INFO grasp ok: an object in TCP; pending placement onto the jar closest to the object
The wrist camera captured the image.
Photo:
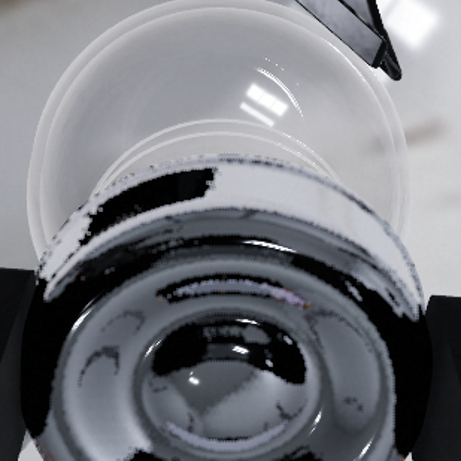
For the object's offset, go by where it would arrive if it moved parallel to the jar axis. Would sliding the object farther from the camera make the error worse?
No
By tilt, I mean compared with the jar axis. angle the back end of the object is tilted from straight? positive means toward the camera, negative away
-7°
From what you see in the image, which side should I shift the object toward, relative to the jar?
The left
